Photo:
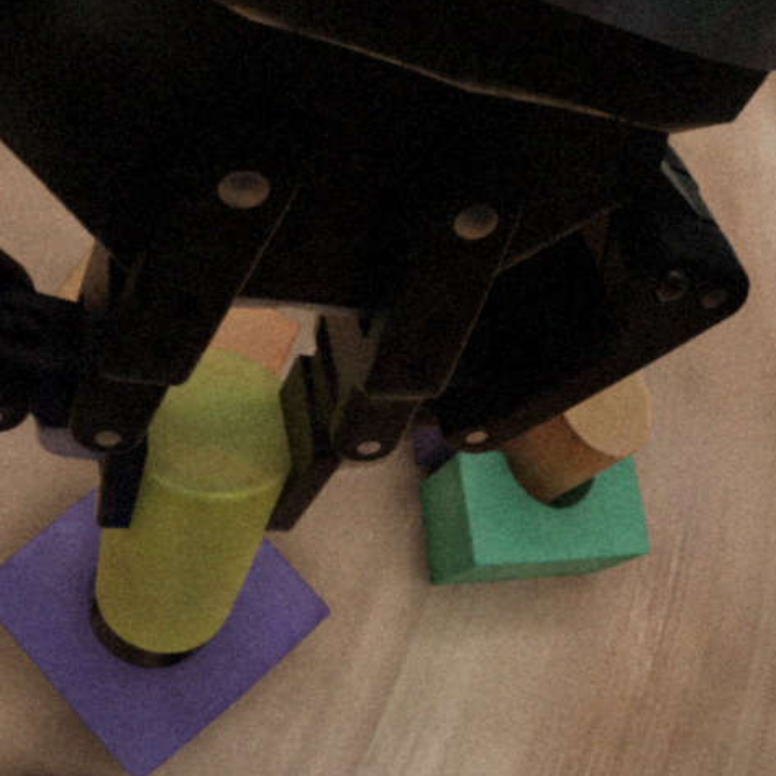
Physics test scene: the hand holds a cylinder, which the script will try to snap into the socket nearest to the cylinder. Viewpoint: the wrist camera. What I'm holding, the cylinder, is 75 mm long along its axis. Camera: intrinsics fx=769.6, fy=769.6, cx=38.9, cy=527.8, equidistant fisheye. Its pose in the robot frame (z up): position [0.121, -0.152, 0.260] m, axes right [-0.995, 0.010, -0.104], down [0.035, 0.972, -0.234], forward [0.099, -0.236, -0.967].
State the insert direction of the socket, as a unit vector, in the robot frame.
[0.00, 0.00, -1.00]
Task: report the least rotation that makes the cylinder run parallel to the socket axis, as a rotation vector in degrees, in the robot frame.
[-18, 5, 0]
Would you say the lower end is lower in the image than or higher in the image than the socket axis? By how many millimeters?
1.4 mm higher
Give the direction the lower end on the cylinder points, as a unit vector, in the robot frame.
[0.09, 0.31, -0.95]
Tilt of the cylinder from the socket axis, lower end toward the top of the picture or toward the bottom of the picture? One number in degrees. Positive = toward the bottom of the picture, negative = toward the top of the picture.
18
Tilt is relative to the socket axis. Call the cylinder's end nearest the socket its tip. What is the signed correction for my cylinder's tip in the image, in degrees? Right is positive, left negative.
5°
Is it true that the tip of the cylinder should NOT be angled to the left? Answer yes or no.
yes
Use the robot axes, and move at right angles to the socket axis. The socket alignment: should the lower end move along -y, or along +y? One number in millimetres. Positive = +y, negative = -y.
1.4
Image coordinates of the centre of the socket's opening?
(153, 601)
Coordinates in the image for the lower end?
(163, 590)
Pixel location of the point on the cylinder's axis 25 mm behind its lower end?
(176, 545)
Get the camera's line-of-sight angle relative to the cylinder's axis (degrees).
28
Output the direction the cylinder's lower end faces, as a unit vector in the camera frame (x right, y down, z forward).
[0.01, 0.52, 0.85]
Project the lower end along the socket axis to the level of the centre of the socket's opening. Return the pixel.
(161, 595)
